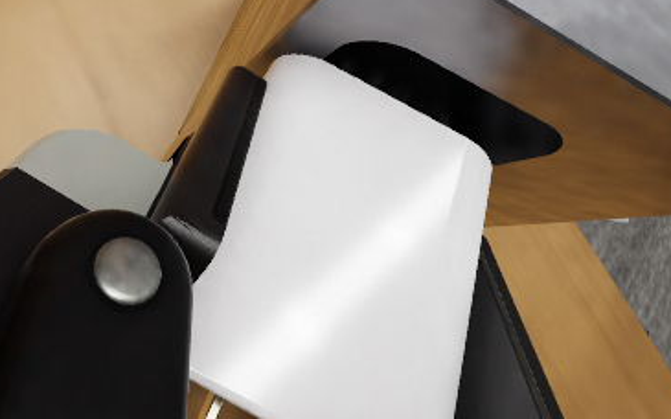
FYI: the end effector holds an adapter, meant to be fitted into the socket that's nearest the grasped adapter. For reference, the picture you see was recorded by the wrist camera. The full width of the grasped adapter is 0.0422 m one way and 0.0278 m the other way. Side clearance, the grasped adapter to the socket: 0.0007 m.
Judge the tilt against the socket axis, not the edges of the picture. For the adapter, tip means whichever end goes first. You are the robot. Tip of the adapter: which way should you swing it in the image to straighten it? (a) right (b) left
b
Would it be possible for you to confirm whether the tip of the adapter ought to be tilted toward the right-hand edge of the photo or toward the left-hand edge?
It ought to be tilted toward the left-hand edge.
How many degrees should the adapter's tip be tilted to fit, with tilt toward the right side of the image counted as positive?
-5.7°
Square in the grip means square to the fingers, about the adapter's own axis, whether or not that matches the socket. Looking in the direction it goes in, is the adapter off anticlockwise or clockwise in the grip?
anticlockwise
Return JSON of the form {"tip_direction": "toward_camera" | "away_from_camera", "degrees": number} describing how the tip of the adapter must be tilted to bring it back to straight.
{"tip_direction": "toward_camera", "degrees": 6.6}
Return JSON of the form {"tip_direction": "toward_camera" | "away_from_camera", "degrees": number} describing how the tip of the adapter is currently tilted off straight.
{"tip_direction": "away_from_camera", "degrees": 6.6}
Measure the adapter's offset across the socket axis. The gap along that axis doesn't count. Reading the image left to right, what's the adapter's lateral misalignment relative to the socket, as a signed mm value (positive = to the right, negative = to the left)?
-9.9 mm
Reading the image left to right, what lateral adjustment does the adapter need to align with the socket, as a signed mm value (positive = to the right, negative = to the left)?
+9.9 mm
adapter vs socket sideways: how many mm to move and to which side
9.9 mm, right
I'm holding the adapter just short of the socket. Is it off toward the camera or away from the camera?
It's off away from the camera.
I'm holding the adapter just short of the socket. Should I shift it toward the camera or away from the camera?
I should shift it toward the camera.
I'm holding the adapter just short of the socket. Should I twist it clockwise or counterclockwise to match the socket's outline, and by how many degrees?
Clockwise, 11.3 degrees.
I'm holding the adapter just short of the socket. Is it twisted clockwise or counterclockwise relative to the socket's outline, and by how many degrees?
Counterclockwise, 11.3 degrees.
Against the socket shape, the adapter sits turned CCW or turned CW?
CCW
